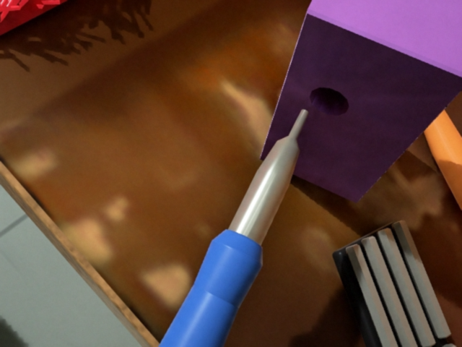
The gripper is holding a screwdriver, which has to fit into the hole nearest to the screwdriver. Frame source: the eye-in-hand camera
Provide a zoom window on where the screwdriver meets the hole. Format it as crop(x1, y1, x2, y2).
crop(250, 40, 440, 230)
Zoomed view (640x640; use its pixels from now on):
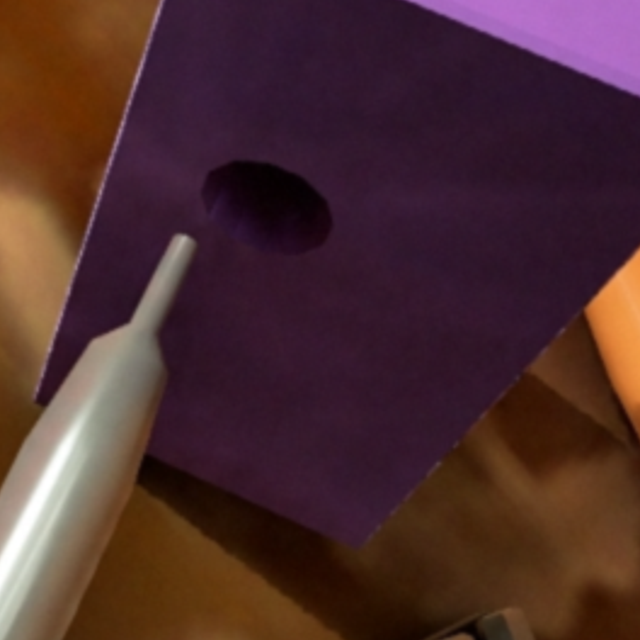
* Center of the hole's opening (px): (265, 209)
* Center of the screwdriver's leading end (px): (186, 242)
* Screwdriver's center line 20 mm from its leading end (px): (38, 552)
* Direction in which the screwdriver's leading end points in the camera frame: [0.44, -0.86, 0.25]
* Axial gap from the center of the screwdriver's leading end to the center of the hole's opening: 2.3 mm
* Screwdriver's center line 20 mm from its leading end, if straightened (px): (48, 534)
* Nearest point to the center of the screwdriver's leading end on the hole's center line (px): (252, 239)
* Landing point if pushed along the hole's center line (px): (199, 212)

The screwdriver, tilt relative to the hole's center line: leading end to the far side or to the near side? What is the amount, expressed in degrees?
Near side, 10 degrees

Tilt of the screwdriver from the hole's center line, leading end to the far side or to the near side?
Near side

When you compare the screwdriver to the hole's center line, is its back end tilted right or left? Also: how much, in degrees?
Left, 1 degree

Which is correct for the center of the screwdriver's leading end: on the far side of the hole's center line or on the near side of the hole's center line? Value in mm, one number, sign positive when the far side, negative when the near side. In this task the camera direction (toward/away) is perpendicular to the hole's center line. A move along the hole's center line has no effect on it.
2.7

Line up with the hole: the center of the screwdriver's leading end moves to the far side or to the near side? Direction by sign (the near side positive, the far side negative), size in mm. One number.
2.7
